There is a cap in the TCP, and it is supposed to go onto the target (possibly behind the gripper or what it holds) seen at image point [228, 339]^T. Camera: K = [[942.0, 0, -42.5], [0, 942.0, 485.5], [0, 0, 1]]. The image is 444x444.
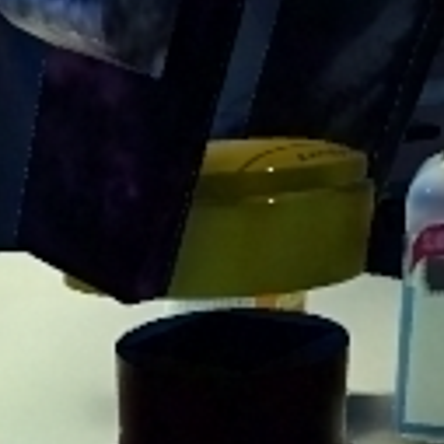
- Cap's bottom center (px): (208, 272)
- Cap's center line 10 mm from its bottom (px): (209, 198)
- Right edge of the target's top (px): (350, 333)
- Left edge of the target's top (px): (114, 344)
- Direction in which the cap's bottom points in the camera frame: [0.08, 0.93, 0.35]
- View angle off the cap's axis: 81.0°

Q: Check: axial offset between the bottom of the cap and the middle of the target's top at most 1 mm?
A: No
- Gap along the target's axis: 9.2 mm
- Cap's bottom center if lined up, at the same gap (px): (228, 274)

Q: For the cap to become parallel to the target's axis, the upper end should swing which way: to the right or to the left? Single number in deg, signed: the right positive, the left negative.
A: -1.5

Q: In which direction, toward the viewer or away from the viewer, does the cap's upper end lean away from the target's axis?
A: Away

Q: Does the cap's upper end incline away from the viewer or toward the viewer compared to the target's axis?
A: Away

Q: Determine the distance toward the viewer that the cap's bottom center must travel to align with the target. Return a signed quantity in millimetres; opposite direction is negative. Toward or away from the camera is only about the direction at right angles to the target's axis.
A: 1.4

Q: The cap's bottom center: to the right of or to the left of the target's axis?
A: Left

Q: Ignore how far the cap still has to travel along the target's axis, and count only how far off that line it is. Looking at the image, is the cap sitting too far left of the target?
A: Yes
